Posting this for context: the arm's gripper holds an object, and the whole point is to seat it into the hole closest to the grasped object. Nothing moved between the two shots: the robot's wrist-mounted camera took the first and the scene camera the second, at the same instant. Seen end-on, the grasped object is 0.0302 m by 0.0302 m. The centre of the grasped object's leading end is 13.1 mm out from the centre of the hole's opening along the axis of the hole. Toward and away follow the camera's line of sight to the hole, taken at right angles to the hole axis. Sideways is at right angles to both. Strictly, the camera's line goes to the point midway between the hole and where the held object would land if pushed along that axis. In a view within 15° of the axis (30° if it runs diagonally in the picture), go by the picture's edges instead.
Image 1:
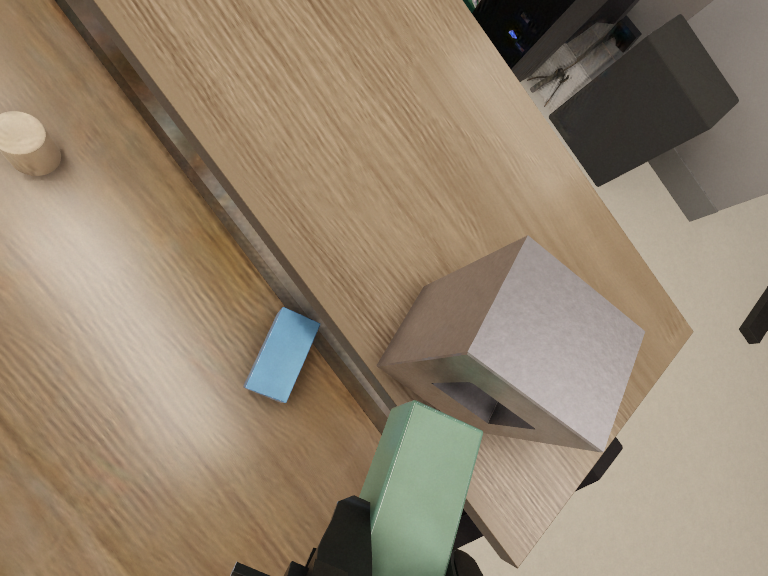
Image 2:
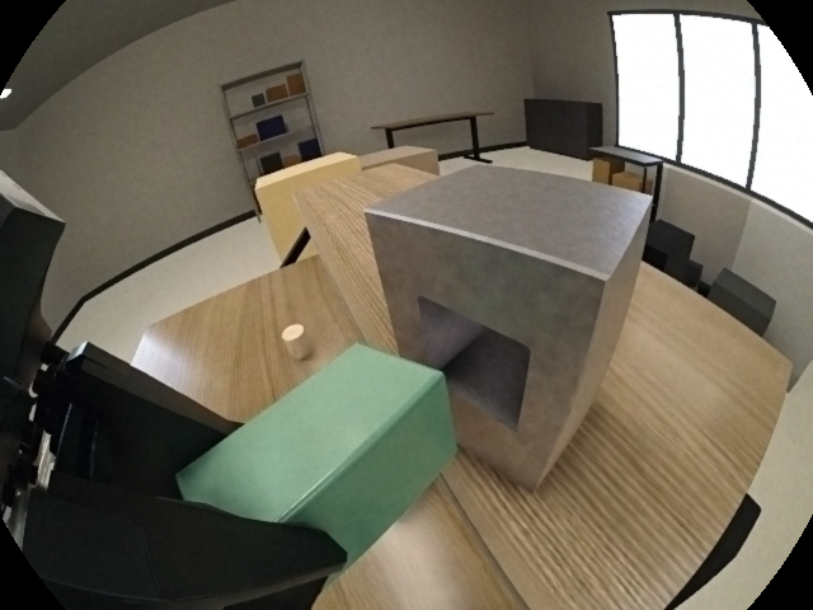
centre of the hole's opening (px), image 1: (480, 404)
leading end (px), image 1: (435, 418)
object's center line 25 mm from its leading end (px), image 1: (415, 481)
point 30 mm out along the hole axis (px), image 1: (446, 474)
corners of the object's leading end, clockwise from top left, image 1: (391, 407), (414, 398), (485, 430), (453, 434)
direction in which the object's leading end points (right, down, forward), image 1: [0.35, -0.83, 0.43]
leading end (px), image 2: (408, 396)
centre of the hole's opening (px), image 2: (469, 367)
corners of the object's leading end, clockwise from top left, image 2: (357, 338), (446, 369), (459, 450), (384, 412)
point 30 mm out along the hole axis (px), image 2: (380, 446)
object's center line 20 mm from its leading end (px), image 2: (356, 444)
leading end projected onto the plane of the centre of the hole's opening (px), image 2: (441, 368)
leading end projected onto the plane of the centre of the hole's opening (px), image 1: (449, 389)
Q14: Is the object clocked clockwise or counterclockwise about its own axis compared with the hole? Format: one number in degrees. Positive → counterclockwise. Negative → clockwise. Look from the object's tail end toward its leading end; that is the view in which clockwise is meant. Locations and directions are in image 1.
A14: 8
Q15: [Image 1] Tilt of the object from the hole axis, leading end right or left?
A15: left
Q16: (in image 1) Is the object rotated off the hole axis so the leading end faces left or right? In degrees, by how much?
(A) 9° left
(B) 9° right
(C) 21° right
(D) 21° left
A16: A
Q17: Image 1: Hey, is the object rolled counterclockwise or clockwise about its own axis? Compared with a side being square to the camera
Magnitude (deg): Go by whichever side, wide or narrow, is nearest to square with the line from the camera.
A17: 18° clockwise
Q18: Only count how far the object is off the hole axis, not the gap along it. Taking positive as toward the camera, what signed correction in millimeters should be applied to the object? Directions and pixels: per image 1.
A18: +2.2 mm
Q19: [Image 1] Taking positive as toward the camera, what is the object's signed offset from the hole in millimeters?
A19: -2.2 mm
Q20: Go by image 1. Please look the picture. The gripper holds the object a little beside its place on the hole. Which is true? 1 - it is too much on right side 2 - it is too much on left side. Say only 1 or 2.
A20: 2
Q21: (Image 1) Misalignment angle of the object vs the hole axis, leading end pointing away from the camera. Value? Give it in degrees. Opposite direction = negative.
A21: 1
